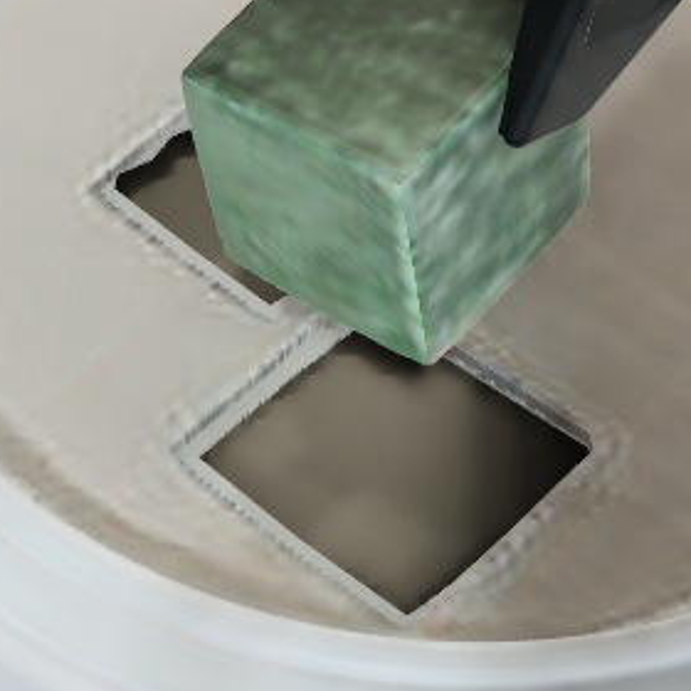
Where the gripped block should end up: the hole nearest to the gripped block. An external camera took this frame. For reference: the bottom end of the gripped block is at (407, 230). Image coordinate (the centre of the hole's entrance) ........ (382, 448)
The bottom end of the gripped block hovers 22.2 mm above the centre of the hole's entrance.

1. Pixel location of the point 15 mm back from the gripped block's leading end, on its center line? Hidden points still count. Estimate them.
(391, 135)
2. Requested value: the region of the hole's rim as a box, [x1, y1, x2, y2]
[163, 282, 602, 633]
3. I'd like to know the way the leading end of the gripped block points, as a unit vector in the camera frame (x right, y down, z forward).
[0.19, 0.56, 0.81]
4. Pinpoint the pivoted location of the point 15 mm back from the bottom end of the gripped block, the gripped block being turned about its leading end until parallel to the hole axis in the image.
(411, 133)
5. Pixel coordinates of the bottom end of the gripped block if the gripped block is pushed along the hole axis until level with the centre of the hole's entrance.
(401, 356)
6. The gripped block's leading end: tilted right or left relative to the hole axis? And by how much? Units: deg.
8° right
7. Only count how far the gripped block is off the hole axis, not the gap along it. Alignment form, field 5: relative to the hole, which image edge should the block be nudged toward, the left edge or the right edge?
Left edge
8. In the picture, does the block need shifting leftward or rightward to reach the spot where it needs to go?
It needs shifting leftward.
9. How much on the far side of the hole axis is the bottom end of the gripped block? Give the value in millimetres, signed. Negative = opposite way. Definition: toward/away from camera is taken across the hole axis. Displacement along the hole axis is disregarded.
13.7
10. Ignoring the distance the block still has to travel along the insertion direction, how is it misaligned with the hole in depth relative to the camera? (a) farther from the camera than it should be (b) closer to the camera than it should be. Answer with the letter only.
a
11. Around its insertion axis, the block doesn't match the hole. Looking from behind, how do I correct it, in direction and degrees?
Clockwise by 2°
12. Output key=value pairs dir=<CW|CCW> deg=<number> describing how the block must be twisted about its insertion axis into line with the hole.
dir=CW deg=2
